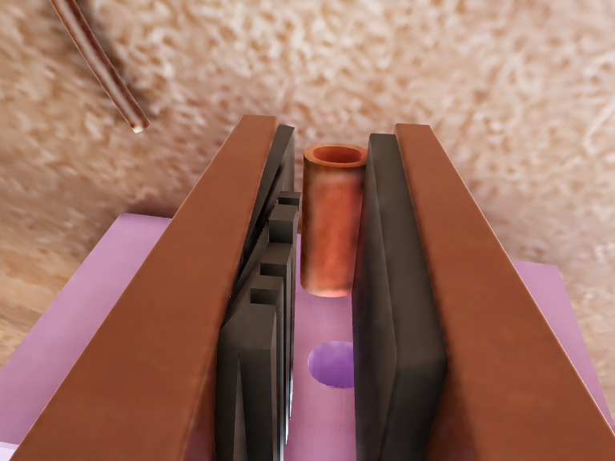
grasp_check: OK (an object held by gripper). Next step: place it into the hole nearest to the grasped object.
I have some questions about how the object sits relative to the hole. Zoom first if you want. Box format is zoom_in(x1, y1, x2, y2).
zoom_in(140, 40, 510, 410)
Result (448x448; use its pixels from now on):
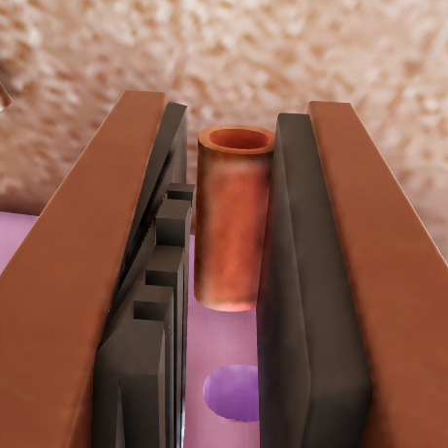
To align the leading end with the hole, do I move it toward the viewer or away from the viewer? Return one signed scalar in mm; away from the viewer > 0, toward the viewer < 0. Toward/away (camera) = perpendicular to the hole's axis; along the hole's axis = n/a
-5
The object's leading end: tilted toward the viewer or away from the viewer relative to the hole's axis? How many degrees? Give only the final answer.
toward, 5°
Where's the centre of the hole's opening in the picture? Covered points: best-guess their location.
(243, 391)
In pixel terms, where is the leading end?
(228, 292)
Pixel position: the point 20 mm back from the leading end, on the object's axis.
(238, 144)
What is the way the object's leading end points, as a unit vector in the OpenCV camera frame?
[-0.03, 0.83, 0.55]
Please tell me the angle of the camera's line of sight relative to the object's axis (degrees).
51°
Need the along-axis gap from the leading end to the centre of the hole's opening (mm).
13 mm
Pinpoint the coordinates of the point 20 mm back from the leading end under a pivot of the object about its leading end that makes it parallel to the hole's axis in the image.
(239, 151)
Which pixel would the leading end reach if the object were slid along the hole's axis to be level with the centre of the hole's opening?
(222, 360)
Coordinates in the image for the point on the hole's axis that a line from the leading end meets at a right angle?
(251, 323)
